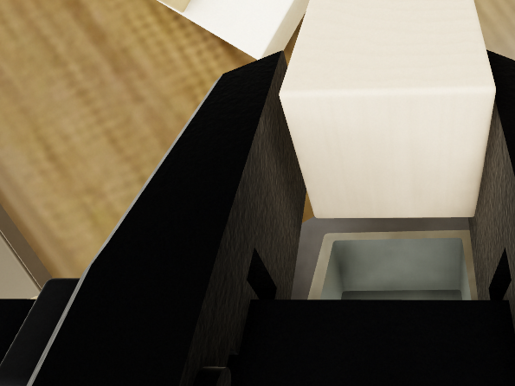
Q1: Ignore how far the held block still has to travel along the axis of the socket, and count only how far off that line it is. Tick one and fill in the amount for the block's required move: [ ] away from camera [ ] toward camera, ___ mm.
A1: Toward camera, 11 mm

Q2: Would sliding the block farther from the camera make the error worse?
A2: Yes

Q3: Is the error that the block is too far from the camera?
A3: Yes

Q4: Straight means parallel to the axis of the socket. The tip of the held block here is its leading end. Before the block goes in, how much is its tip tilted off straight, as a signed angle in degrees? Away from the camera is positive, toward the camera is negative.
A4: +16°

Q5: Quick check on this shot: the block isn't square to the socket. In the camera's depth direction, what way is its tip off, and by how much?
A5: Away from the camera, 16°

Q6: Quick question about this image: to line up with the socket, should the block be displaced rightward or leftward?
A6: It should be displaced leftward.

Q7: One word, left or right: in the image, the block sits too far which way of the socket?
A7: right

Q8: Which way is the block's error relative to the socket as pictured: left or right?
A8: Right
